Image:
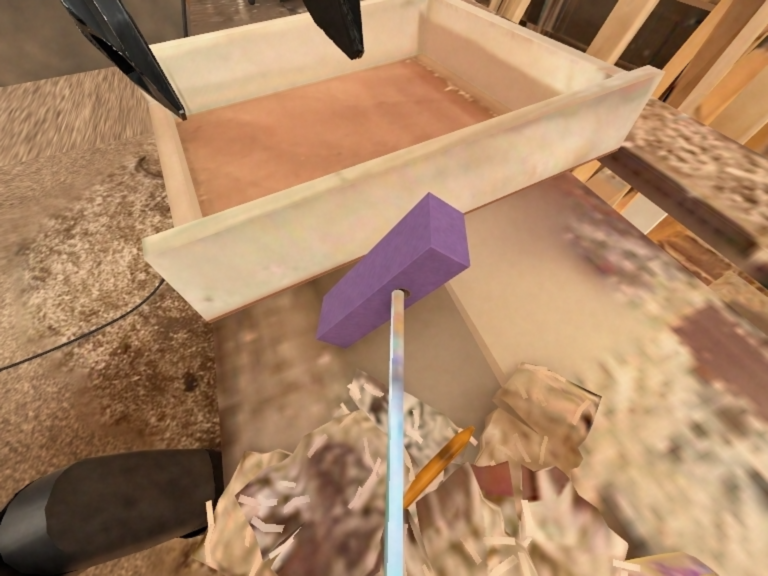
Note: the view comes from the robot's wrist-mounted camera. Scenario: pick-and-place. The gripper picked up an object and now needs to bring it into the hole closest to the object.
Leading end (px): [397, 291]
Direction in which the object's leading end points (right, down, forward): [0.04, -0.74, 0.67]
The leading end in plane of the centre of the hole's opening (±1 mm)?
Yes
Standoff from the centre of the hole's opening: 0.6 mm
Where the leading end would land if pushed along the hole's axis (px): [397, 290]
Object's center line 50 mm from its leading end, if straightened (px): [394, 386]
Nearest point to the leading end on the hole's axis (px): [401, 294]
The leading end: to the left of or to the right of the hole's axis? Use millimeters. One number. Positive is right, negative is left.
-1.9
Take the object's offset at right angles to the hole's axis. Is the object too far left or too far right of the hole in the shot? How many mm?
Left, 1.9 mm
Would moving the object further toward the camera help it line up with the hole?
No
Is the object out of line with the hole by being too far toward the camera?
Yes
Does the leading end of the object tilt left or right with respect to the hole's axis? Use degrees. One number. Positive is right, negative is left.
-0.8
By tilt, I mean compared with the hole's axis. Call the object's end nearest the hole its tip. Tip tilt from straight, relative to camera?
7.6° away from the camera.
